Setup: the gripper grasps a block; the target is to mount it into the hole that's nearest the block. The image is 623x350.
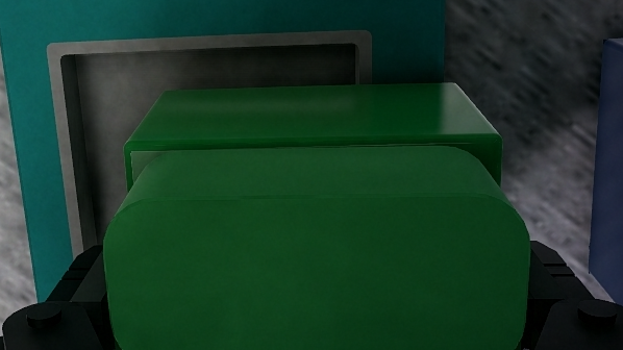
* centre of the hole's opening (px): [216, 189]
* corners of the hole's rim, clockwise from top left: [59, 54], [358, 42], [361, 315], [91, 318]
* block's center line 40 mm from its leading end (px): [313, 318]
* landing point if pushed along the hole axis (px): [310, 220]
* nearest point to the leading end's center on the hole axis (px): [215, 192]
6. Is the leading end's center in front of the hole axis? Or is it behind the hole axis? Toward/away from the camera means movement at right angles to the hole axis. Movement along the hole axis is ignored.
behind
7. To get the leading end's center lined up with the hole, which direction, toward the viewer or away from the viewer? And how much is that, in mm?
toward, 5 mm
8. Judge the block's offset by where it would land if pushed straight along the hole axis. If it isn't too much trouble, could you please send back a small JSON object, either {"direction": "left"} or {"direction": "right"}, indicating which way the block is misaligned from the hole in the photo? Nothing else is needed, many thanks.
{"direction": "right"}
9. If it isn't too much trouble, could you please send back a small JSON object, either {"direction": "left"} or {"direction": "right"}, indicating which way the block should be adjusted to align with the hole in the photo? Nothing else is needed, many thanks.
{"direction": "left"}
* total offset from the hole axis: 22 mm
